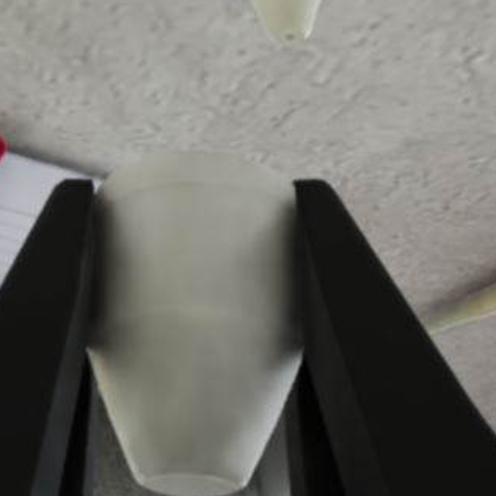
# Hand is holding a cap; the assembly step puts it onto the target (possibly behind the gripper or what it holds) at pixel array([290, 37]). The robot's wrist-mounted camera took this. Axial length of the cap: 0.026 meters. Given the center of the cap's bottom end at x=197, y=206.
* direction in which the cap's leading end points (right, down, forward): [0.05, -0.85, 0.52]
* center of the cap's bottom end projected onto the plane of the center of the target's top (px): x=188, y=69

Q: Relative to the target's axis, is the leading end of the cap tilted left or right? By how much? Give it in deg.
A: right, 4°

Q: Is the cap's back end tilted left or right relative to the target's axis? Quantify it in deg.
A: left, 4°

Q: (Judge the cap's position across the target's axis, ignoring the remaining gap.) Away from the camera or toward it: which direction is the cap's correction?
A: Toward the camera.

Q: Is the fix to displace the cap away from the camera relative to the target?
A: No

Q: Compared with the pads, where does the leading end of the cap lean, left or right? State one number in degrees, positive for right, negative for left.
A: 2
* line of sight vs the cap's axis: 60°
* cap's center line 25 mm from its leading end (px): x=191, y=476

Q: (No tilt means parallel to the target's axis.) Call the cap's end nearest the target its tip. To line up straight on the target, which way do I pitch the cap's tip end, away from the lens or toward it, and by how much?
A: Toward the lens, 4°
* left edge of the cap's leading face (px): x=95, y=209

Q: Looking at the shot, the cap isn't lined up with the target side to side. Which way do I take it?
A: Right
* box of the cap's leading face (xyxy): [93, 148, 302, 255]
